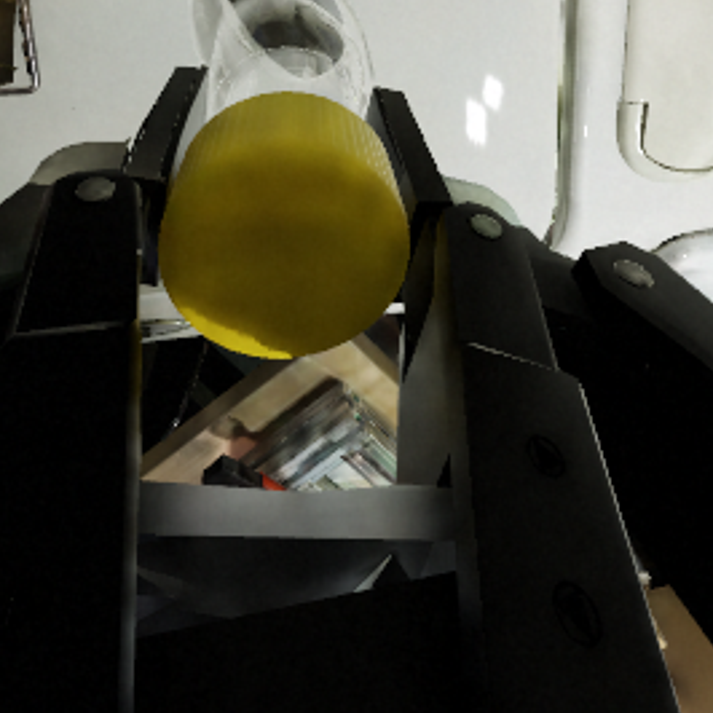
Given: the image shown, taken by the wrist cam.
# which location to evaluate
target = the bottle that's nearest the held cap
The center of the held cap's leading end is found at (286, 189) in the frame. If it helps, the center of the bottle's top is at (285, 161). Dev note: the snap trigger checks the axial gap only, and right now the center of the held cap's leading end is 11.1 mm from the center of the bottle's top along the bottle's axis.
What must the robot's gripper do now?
Tilt the held cap's back end 4° toward the viewer, pivoting on its leading end. Then slide it straight on.
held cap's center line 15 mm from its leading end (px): (285, 253)
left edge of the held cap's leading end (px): (178, 189)
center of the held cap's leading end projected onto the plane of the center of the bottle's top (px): (286, 157)
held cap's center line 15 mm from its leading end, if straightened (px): (285, 247)
